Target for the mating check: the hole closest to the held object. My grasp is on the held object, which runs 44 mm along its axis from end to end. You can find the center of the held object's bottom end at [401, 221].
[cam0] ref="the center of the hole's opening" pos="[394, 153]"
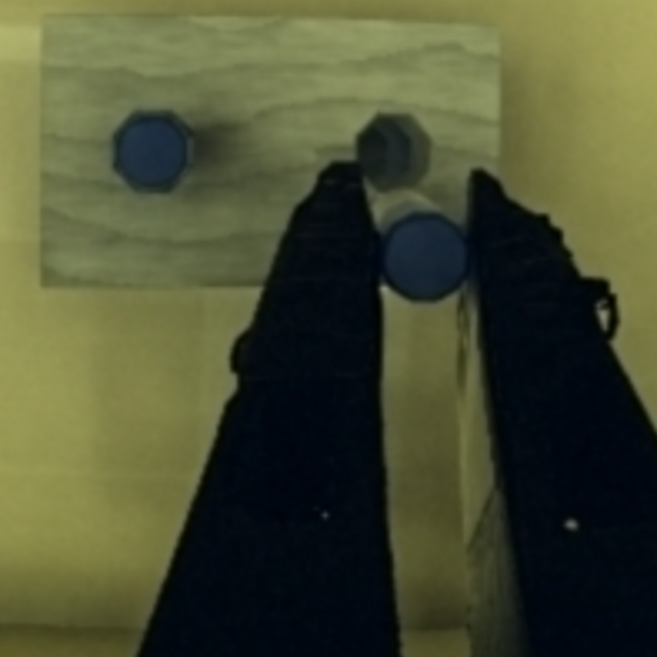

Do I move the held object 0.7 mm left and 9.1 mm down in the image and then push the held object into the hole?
Not yet. That move goes the wrong way. Swing the held object's back end 10.0° right, pivoting on its leading end. Shift the held object 0.7 mm left and 9.1 mm up in the image. Then push it straight in.
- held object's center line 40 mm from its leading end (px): [422, 253]
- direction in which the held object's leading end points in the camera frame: [0.00, -0.08, 1.00]
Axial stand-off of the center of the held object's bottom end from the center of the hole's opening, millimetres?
Can't tell exactly from nearly end-on: about 0 to 13 mm. A look from the side would help.
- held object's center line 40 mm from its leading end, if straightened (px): [493, 250]
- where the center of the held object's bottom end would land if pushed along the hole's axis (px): [399, 221]
